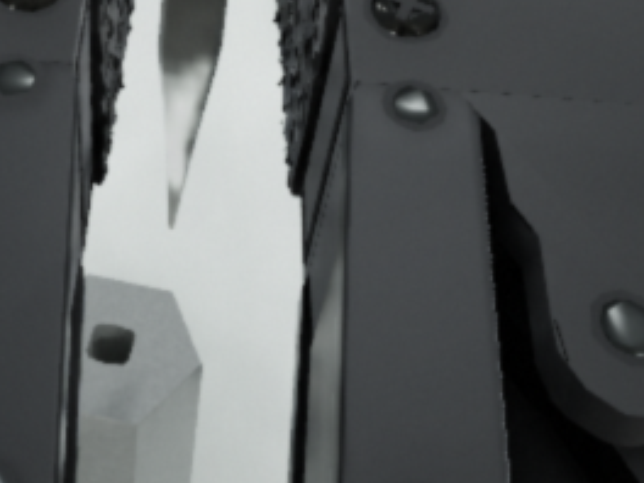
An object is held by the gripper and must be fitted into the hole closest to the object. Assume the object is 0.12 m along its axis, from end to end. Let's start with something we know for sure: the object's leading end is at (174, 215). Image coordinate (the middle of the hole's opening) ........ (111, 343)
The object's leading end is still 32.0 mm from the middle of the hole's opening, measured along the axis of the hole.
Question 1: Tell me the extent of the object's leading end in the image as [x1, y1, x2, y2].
[167, 201, 181, 229]
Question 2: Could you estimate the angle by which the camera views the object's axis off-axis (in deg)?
44.8°
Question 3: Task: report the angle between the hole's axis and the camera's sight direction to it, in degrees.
37.4°
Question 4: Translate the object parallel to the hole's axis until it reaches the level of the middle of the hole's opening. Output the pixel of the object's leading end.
(165, 336)
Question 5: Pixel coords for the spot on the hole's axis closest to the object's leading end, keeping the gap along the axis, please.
(114, 222)
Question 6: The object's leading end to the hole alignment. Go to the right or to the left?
Left
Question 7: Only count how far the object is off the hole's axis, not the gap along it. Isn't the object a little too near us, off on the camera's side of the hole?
No
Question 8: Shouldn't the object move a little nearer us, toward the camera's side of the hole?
Yes
